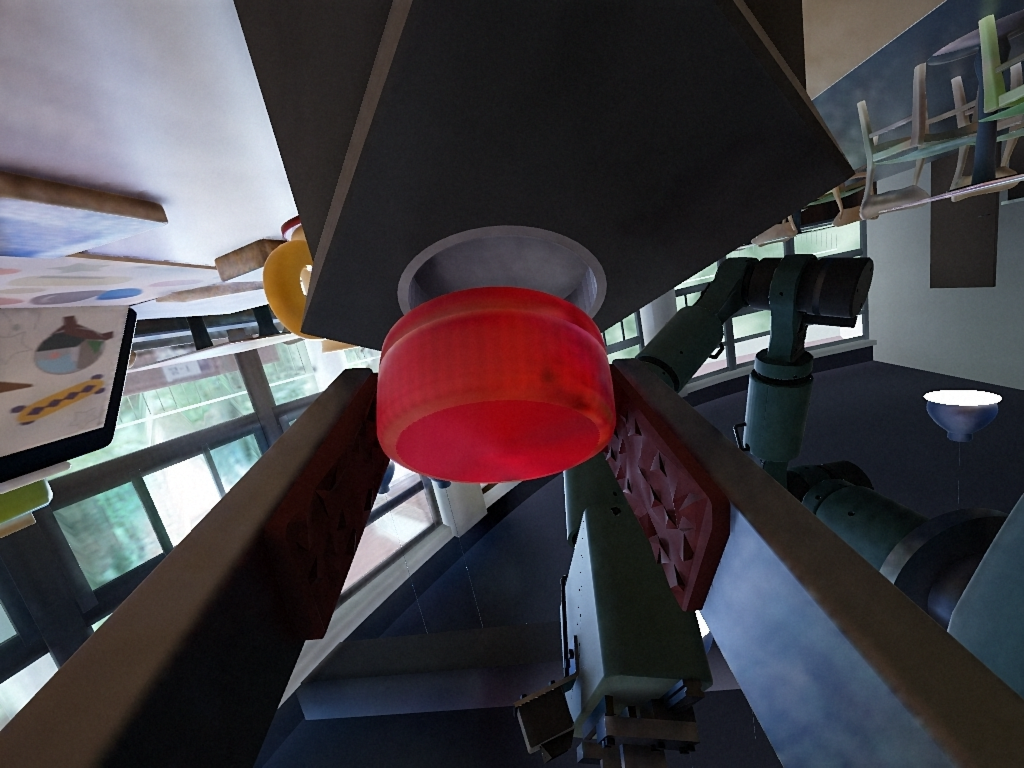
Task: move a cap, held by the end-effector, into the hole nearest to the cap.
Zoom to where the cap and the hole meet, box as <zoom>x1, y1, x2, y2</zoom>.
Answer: <zoom>260, 0, 830, 570</zoom>
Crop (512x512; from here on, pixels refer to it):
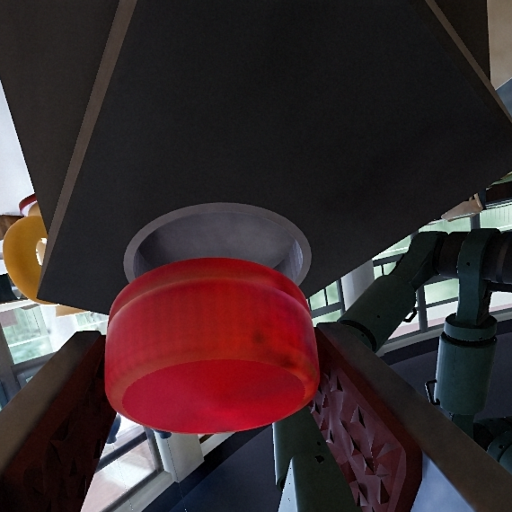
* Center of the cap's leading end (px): (210, 328)
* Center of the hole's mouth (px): (218, 273)
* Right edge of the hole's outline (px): (300, 269)
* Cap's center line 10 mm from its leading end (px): (213, 369)
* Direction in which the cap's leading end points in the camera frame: [-0.07, -0.84, 0.53]
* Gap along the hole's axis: 19.6 mm
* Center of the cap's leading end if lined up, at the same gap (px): (222, 343)
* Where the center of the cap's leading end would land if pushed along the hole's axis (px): (207, 253)
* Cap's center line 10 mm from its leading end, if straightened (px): (213, 372)
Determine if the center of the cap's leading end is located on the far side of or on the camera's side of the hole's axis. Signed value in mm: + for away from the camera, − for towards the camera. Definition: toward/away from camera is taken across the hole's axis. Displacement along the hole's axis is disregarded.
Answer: -8.3
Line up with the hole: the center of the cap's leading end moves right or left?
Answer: Right
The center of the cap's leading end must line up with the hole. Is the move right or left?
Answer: Right
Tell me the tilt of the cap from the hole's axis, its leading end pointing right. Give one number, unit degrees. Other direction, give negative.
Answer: -0.5
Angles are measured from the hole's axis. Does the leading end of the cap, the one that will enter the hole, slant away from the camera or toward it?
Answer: away
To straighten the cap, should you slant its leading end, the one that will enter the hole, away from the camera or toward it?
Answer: toward
